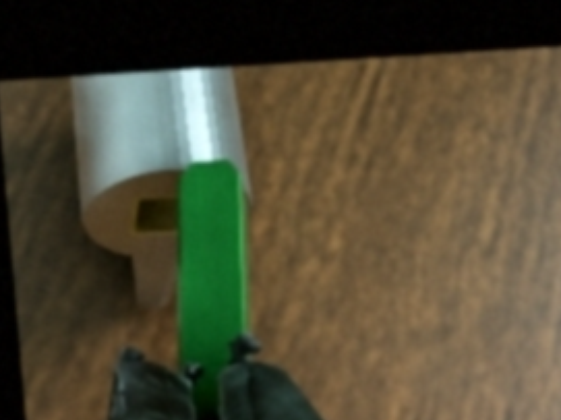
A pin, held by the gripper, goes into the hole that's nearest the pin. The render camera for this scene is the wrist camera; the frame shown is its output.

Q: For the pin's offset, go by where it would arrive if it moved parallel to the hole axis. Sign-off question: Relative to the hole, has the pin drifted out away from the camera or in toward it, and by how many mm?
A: In toward the camera, 13 mm
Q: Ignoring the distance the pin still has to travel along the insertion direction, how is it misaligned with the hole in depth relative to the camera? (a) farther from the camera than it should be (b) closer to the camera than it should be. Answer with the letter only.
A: b
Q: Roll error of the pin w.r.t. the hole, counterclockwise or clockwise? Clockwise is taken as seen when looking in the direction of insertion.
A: Counterclockwise
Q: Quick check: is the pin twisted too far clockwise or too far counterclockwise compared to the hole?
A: counterclockwise
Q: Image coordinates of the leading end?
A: [212, 169]
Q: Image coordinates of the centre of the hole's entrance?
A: [168, 215]
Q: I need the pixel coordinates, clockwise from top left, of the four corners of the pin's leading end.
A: [182, 157], [235, 152], [241, 180], [190, 185]
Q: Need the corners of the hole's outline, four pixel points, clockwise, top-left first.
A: [138, 199], [202, 197], [196, 230], [134, 232]
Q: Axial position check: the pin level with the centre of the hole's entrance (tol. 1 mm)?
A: No
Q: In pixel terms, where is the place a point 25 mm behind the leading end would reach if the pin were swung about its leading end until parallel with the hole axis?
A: [244, 403]
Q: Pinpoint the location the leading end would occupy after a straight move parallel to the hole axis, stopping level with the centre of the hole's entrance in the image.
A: [208, 141]
